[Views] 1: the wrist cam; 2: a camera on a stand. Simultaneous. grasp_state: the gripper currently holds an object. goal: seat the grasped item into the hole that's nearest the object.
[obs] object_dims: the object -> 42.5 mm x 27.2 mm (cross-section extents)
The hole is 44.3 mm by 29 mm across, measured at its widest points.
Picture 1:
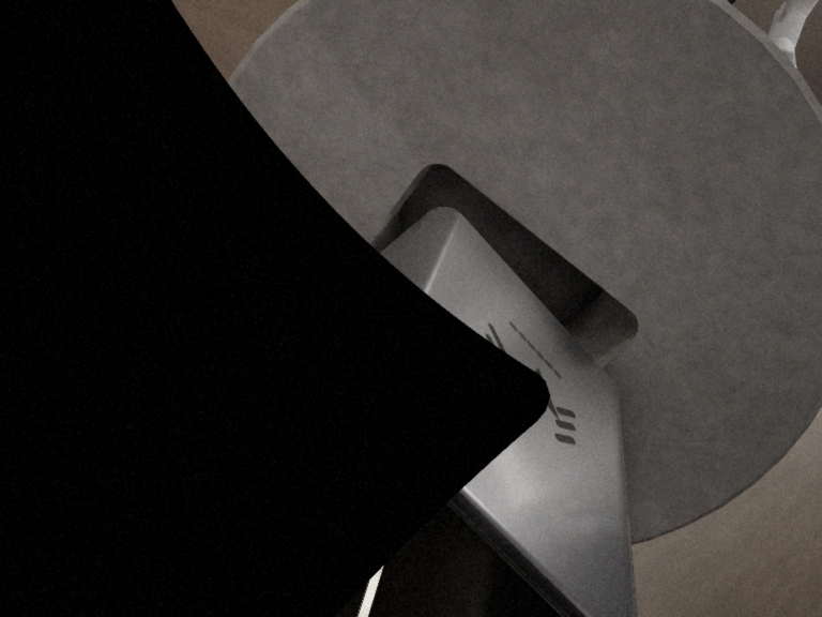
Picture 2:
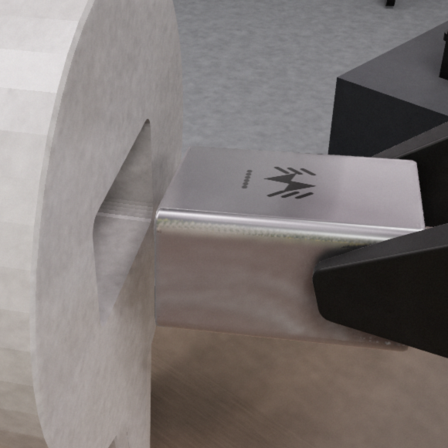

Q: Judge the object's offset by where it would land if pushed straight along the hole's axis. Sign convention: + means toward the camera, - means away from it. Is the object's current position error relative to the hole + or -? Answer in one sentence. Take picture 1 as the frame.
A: The error is -.
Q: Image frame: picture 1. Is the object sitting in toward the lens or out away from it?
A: out
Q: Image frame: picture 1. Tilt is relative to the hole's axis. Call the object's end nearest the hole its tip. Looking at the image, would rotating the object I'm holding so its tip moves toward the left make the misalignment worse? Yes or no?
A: Yes
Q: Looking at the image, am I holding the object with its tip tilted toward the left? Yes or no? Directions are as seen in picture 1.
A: Yes
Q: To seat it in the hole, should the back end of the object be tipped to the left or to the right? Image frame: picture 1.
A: left
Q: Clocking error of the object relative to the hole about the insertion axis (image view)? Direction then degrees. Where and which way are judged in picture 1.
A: CW 11 deg
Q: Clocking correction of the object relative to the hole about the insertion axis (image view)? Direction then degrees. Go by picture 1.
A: CCW 11 deg
